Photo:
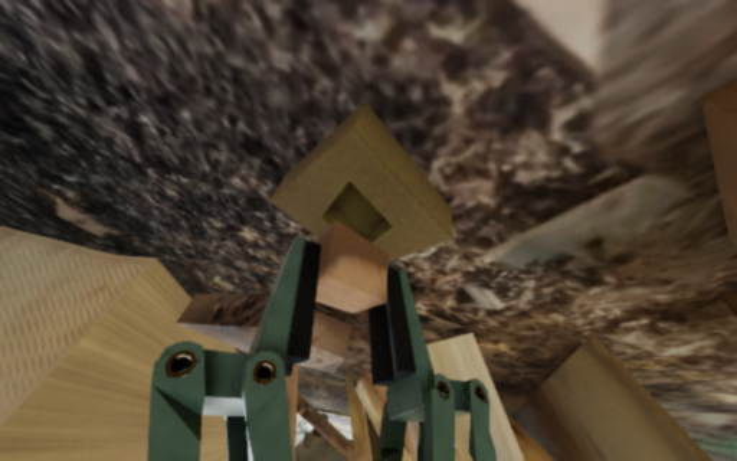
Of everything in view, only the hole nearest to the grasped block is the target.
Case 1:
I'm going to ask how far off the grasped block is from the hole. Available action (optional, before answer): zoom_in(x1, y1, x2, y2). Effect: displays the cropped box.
zoom_in(210, 140, 430, 360)
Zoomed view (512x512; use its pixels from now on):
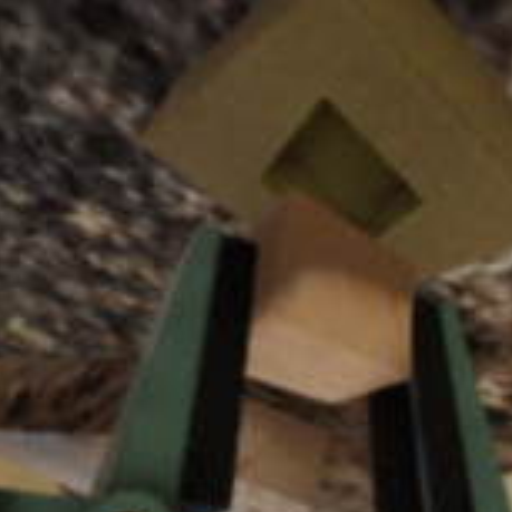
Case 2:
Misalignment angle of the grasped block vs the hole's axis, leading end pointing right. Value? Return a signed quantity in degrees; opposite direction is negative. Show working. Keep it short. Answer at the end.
Leading end at [322, 257]
20 mm back along its center line: [310, 340]
If it were straight, that would be at [300, 333]
The difference has a component of 11.5 px right
At about 4.75 px/mm, that's 11.5 / 4.75 = 2.4 mm
Its tail end leans asin(2.4 / 20) = 7° that way, so its leading end points left
=> -7
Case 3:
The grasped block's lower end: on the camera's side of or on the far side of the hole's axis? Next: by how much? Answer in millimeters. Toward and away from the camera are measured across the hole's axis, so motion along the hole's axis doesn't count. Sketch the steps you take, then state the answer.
Leading end at [322, 257], hole at [341, 187]
Gap along the axis ≈ 29.2 mm
Pushed straight in, it lands at [347, 170]
Its miss has a component of 18.4 px towards the camera
Scale that way ≈ 2.55 px/mm
Offset = 18.4 / 2.55 = 7.2 mm
=> Camera's side, 7.2 mm
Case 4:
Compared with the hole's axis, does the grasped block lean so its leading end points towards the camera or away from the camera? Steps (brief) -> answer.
If it were straight, the grasped block would be seen about 55° from end-on
It's seen about 63° from end-on
Its tail end leans 63 - 55 = 8° away from the camera, so its leading end points towards the camera
=> Towards
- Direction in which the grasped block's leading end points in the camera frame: [0.09, -0.84, 0.53]
